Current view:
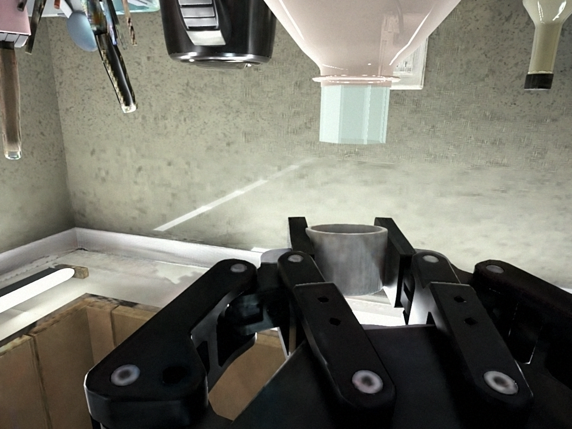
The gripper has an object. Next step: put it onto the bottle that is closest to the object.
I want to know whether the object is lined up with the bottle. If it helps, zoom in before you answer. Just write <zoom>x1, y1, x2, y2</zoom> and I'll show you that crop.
<zoom>240, 100, 490, 350</zoom>
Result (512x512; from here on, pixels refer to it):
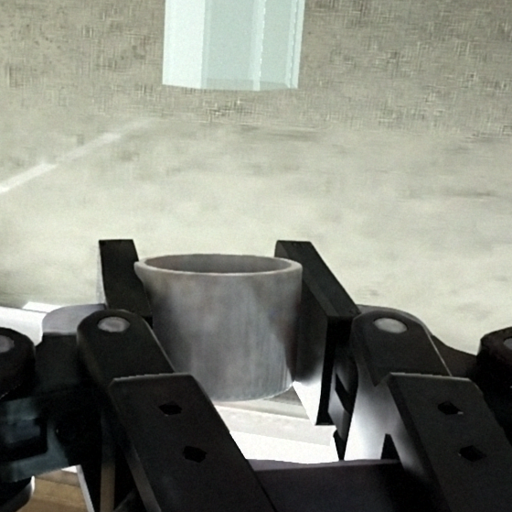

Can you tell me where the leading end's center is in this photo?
(217, 261)

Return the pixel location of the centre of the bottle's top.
(228, 83)

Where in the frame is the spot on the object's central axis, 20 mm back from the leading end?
(214, 362)

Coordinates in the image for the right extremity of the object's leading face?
(302, 264)

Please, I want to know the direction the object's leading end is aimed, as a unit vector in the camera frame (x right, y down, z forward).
[0.01, -0.99, -0.11]

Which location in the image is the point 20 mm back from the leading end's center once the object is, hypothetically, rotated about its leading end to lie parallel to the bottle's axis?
(211, 357)

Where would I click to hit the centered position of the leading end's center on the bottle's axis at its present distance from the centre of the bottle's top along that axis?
(217, 247)

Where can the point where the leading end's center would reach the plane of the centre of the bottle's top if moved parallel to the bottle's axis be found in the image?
(228, 88)

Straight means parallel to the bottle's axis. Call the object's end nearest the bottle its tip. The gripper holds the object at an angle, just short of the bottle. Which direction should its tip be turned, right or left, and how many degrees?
Right, 2.0 degrees

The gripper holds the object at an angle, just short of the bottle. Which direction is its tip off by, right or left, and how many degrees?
Left, 2.0 degrees

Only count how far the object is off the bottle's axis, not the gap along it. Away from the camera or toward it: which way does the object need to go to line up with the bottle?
away

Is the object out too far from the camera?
No

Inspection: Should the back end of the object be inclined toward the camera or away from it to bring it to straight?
The back end should be inclined 9.6° away from the camera.

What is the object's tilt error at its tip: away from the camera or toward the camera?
The tip is off by 9.6° away from the camera.

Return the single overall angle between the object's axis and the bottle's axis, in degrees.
9.8 deg
